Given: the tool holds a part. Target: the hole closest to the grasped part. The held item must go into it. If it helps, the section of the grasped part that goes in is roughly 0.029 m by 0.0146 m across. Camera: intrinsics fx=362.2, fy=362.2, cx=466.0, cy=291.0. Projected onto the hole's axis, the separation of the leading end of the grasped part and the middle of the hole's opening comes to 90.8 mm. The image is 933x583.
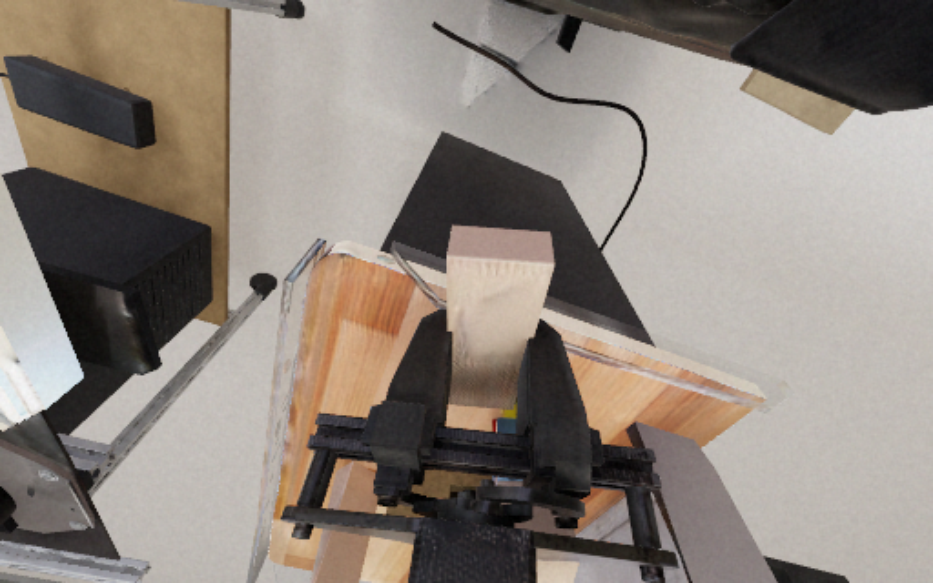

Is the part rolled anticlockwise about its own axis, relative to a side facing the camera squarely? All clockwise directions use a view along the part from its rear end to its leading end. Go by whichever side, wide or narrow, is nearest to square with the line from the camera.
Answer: yes
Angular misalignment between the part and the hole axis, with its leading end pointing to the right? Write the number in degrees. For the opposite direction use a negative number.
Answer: -1
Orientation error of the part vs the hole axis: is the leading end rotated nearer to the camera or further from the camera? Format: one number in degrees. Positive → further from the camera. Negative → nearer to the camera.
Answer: 1
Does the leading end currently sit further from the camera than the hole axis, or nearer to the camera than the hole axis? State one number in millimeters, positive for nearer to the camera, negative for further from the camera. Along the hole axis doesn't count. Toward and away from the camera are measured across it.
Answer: -21.9
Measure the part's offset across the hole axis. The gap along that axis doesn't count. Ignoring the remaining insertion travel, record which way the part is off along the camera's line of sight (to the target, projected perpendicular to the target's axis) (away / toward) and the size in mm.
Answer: Away, 21.9 mm
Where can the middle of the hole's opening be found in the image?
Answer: (474, 501)
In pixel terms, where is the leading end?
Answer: (481, 393)
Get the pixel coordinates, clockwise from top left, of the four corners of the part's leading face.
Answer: (452, 376), (512, 381), (512, 411), (448, 405)
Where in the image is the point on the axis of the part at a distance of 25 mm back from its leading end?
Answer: (484, 364)
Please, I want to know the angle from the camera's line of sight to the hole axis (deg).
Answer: 14
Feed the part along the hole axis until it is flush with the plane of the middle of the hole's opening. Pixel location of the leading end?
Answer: (475, 463)
